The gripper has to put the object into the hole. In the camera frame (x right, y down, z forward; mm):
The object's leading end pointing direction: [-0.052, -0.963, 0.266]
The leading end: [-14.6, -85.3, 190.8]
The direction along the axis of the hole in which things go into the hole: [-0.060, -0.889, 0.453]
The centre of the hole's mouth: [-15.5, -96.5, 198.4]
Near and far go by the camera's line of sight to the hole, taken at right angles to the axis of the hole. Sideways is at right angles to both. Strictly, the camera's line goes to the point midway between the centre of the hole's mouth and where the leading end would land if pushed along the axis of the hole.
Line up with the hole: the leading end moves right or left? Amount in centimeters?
0.0 cm

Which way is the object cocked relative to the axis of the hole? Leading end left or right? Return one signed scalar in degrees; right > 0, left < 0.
0.0

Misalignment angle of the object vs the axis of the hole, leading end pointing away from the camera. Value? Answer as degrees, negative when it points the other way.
-11.6

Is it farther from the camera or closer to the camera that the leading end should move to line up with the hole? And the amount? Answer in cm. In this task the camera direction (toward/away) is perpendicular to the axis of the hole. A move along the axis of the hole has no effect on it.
0.2 cm farther
